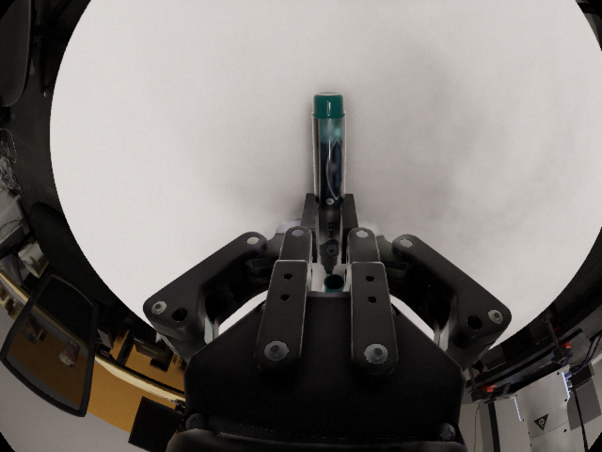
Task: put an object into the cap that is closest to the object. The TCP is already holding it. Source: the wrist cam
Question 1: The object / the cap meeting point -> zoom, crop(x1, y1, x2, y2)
crop(280, 210, 380, 310)
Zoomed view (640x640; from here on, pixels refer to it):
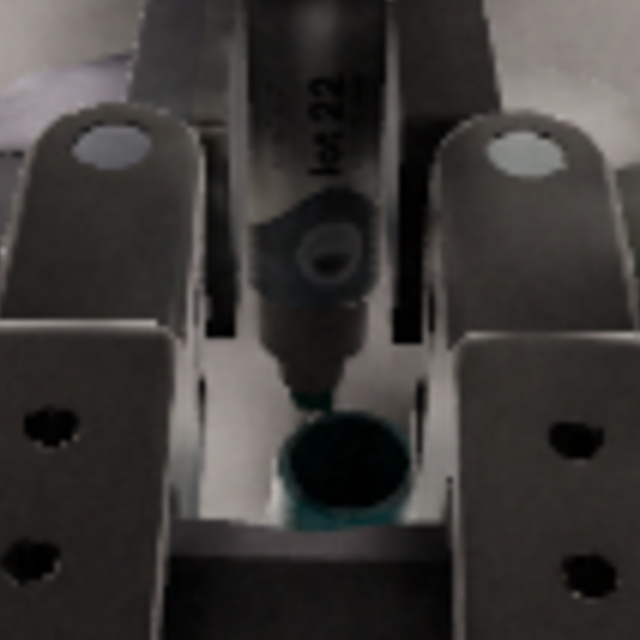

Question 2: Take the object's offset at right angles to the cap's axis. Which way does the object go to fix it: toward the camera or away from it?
Toward the camera, 1.8 mm.

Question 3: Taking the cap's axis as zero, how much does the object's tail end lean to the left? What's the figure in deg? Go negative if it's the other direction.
1

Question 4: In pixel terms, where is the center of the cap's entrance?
(349, 462)

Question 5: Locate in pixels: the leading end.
(317, 404)

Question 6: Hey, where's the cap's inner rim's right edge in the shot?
(408, 464)

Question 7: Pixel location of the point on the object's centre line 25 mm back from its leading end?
(321, 245)

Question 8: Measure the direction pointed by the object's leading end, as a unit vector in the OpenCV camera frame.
[0.06, 0.77, 0.63]

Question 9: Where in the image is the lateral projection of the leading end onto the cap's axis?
(352, 419)

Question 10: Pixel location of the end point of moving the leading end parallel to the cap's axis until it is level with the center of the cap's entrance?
(315, 448)
